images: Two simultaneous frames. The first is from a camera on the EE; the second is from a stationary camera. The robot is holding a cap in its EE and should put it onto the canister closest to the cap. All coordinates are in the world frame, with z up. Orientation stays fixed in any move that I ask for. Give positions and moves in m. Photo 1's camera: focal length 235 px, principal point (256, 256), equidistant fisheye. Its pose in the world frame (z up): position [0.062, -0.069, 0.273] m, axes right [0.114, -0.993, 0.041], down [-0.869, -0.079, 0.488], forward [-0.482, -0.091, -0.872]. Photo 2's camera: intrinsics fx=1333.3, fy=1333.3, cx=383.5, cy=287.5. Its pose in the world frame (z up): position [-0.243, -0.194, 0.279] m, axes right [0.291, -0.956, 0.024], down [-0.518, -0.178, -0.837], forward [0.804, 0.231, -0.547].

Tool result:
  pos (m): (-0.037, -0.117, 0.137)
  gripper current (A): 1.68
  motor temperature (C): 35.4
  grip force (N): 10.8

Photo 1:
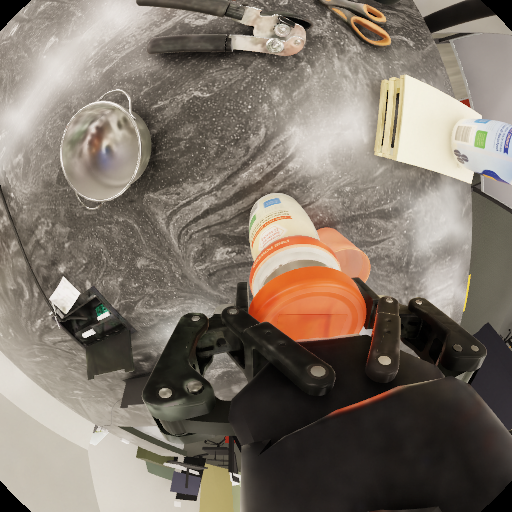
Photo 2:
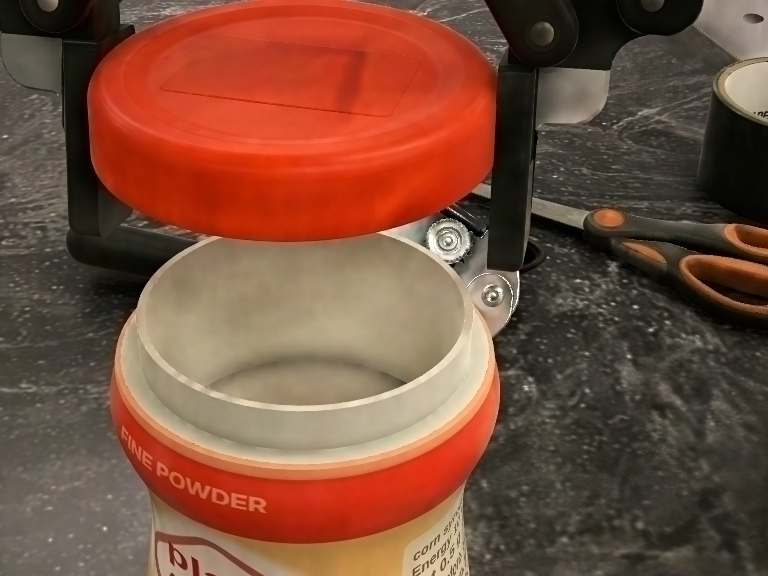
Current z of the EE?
0.137 m

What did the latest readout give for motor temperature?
35.4 C

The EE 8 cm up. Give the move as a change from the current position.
(0.000, 0.000, 0.080)
